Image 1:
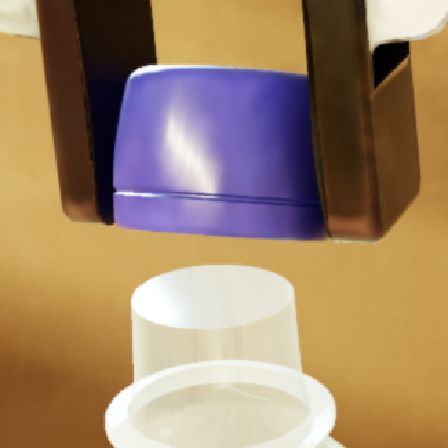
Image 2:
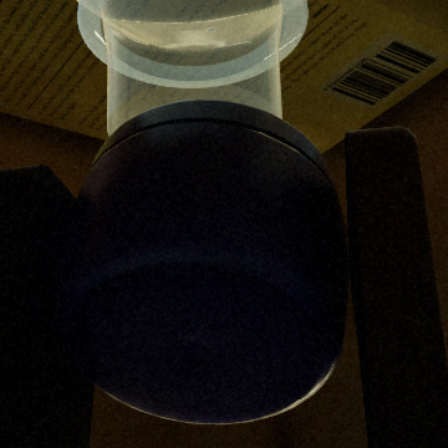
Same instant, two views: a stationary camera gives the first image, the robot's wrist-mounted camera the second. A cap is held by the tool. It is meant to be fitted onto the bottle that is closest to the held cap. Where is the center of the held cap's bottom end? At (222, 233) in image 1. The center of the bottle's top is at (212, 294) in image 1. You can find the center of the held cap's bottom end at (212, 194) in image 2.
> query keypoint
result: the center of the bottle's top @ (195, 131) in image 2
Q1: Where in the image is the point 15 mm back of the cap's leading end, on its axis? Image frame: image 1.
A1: (229, 125)

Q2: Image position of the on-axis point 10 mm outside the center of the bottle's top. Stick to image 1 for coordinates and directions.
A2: (208, 228)

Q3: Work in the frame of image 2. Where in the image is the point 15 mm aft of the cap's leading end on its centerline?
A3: (201, 292)

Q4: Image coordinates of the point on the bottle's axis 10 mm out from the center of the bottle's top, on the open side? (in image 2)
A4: (196, 201)

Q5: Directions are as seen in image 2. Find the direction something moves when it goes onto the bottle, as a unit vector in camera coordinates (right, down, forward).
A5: [-0.01, -0.81, 0.59]

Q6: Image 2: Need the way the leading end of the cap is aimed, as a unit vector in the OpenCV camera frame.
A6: [0.10, -0.55, 0.83]

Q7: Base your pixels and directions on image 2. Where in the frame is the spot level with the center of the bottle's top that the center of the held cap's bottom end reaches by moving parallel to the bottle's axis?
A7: (210, 129)

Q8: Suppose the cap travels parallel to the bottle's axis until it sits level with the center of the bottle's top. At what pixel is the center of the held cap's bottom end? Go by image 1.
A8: (226, 295)

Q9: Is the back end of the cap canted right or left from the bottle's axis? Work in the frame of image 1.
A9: Right

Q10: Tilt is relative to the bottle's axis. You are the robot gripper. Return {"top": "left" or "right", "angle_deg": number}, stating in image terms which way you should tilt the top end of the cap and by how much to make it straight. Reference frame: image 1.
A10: {"top": "left", "angle_deg": 7.6}

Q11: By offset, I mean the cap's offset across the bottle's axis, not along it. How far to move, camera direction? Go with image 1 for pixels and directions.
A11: 1 mm away from the camera.

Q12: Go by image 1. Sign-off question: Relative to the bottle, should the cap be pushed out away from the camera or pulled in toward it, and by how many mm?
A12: Out away from the camera, 1 mm

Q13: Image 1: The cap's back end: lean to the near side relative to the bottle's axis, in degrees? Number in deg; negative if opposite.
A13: -19.6

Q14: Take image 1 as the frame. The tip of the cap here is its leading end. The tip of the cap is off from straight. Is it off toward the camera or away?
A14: toward
